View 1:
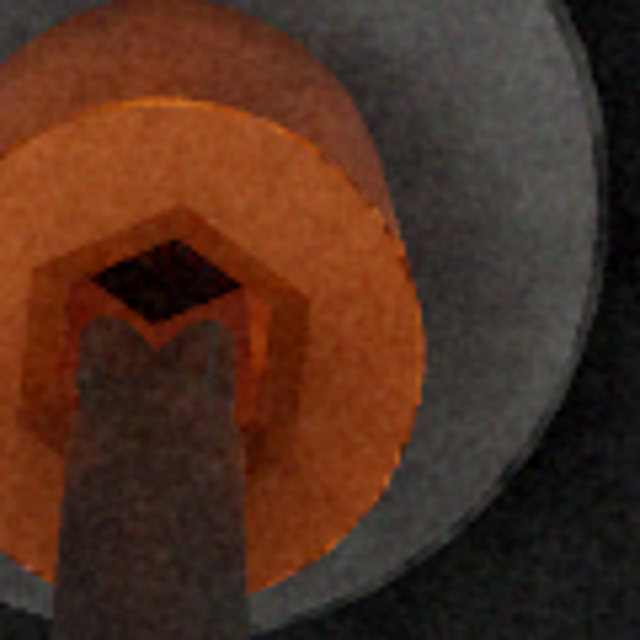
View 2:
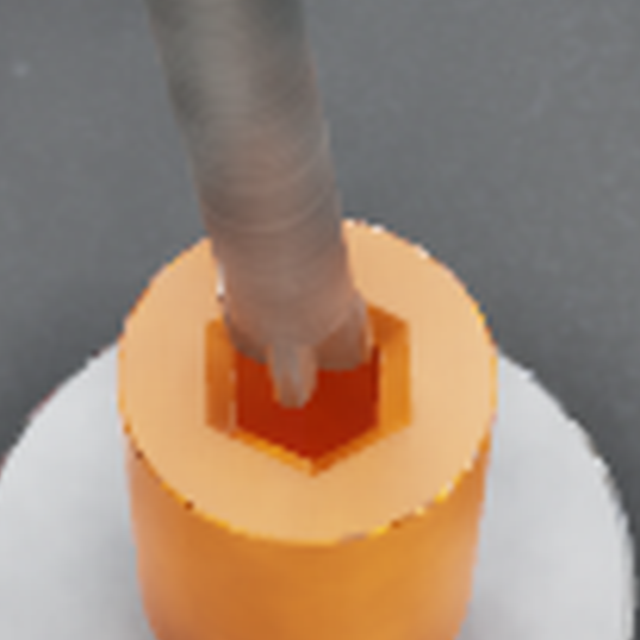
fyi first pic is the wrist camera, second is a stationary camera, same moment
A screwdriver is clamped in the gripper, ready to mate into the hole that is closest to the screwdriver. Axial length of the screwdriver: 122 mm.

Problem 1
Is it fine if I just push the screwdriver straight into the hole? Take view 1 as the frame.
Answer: Not yet. Swing the screwdriver's tail end 7 degrees toward the viewer, pivoting on its leading end. Then slide it straight in.
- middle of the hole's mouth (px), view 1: [163, 363]
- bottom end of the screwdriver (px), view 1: [156, 374]
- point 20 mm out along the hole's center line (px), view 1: [163, 475]
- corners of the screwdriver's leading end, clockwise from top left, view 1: [86, 305], [230, 310], [224, 441], [84, 437]
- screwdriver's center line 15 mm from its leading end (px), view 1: [153, 495]
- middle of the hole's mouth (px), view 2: [308, 373]
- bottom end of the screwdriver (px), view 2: [304, 357]
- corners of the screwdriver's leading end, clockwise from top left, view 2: [232, 349], [315, 292], [376, 364], [293, 422]
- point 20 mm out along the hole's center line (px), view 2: [310, 217]
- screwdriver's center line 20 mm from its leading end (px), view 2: [273, 217]
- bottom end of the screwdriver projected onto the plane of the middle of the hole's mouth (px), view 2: [304, 370]
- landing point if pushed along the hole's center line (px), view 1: [156, 364]
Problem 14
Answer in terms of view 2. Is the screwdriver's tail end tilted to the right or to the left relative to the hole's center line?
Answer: left
